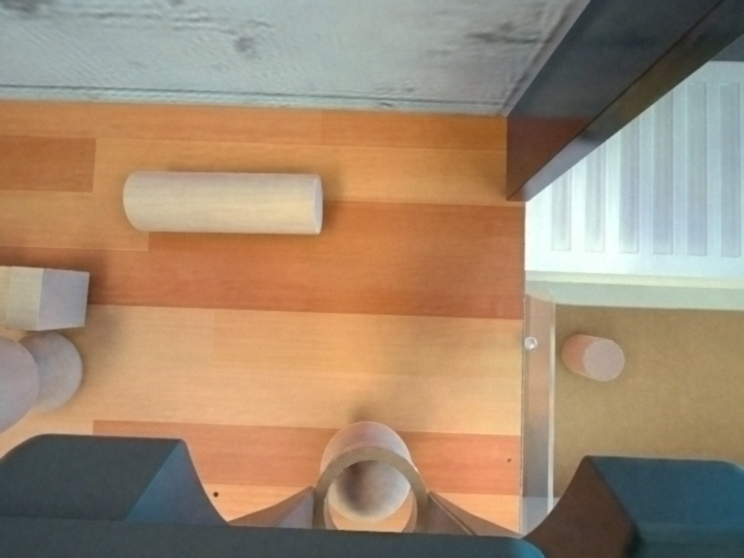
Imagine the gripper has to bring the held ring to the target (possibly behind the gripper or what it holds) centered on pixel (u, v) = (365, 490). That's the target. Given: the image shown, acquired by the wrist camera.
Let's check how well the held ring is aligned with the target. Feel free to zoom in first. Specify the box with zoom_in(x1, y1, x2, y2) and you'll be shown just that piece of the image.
zoom_in(300, 368, 490, 558)
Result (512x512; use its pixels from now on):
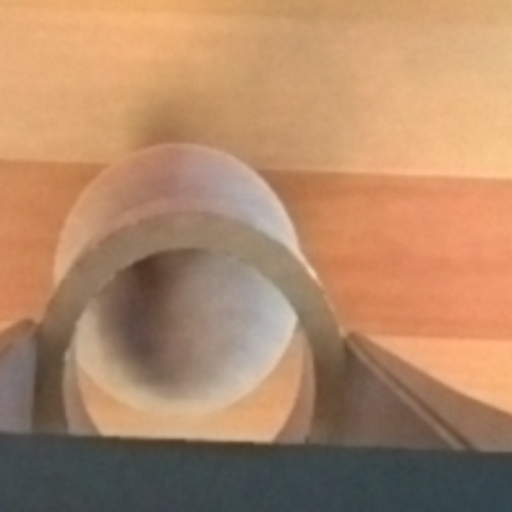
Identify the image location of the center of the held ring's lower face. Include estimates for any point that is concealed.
(189,351)
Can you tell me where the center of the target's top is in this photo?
(175,331)
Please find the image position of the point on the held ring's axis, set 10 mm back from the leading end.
(189,372)
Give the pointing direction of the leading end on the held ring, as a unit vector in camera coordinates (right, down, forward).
[0.00, 0.26, 0.97]
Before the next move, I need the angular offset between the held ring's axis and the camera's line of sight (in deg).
14
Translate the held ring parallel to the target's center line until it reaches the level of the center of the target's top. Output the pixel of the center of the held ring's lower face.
(189,328)
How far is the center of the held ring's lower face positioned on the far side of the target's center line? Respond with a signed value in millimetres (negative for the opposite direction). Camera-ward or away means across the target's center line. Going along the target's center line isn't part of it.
-0.4
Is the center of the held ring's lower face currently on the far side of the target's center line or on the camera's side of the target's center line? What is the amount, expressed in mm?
0.4 mm to the camera's side
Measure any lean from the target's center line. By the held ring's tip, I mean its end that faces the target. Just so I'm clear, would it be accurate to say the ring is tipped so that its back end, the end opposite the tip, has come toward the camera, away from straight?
Yes
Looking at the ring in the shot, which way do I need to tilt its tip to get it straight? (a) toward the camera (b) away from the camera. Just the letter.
a
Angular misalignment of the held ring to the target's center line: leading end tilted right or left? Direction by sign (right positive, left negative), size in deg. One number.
0
